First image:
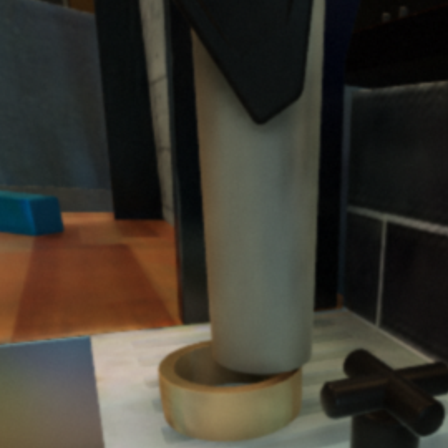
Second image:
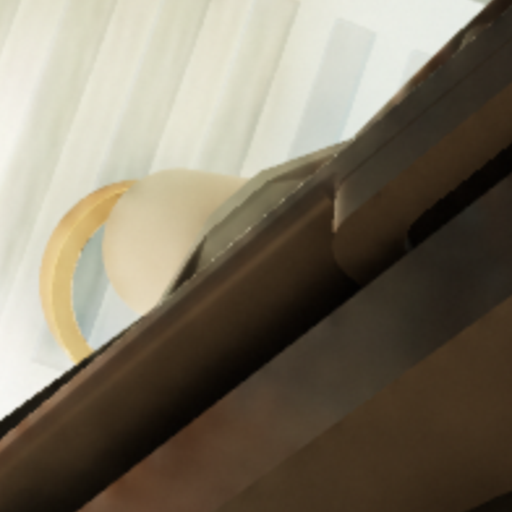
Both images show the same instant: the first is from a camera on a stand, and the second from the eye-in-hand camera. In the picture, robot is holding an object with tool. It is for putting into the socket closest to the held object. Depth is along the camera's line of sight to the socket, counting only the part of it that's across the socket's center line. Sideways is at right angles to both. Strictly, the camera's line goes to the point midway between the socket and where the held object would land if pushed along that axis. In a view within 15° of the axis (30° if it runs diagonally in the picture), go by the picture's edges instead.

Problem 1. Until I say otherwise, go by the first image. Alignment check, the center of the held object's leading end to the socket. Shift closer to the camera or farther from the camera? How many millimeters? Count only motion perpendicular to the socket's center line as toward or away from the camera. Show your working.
The first image: leading end at (263, 353), socket at (232, 362)
The second image: leading end at (177, 245), socket at (156, 290)
Let g be the gap along the axis, d the offset away from the first image's camera, and s the offset to the right in the first image
s ≈ 9.1 mm
In the first image it looks 2.0 mm out along the axis: 0.92 g + 0.39 d - 0.01 s = 2.0
In the second image it looks -0.7 mm out along the axis: 0.27 g - 0.96 d + 0.1 s = -0.7
Solving: g = 1.4 mm, d = 2.1 mm
Answer: 2.1 mm closer
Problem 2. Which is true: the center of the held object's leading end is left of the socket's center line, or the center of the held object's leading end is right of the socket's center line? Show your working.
Leading end at (263, 353), socket at (232, 362)
Gap along the axis ≈ 1.4 mm
Pushed straight in, it lands at (263, 358)
Its miss has a component of 31.1 px right
Scale that way ≈ 3.44 px/mm
Offset = 31.1 / 3.44 = 9.0 mm
Answer: right
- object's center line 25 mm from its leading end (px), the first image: (262, 272)
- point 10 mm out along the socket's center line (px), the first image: (230, 330)
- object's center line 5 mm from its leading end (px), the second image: (184, 248)
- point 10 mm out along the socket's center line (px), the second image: (169, 297)
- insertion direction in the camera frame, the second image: [-0.23, 0.03, 0.97]
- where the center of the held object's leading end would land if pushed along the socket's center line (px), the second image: (175, 244)
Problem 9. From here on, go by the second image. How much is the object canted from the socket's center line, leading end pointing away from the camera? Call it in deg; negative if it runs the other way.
-1
